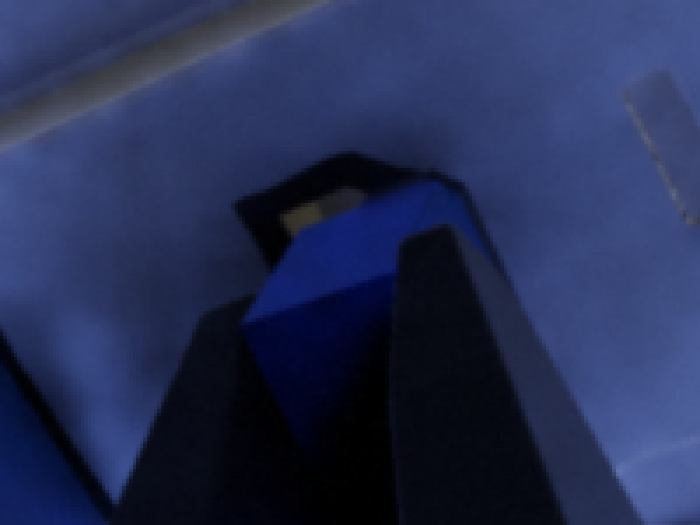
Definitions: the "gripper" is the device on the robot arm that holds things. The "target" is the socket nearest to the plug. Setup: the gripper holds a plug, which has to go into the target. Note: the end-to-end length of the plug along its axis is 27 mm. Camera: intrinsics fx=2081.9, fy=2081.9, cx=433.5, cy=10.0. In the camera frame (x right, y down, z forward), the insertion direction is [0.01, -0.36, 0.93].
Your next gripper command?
Tilt the plug's rear end 11° to the right and 3° further from the camera, pivoting on its leading end. Move the plug 6.0 mm to the left and 4.5 mm further from the camera. Then slide it straight in.
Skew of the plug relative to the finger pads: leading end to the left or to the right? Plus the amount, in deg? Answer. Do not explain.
0°
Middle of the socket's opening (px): (379, 286)
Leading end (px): (453, 267)
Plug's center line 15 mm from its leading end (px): (414, 352)
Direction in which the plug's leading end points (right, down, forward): [0.20, -0.31, 0.93]
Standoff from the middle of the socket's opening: 4.4 mm
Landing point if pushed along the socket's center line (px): (453, 241)
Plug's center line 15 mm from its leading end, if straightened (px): (452, 364)
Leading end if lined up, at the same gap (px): (377, 312)
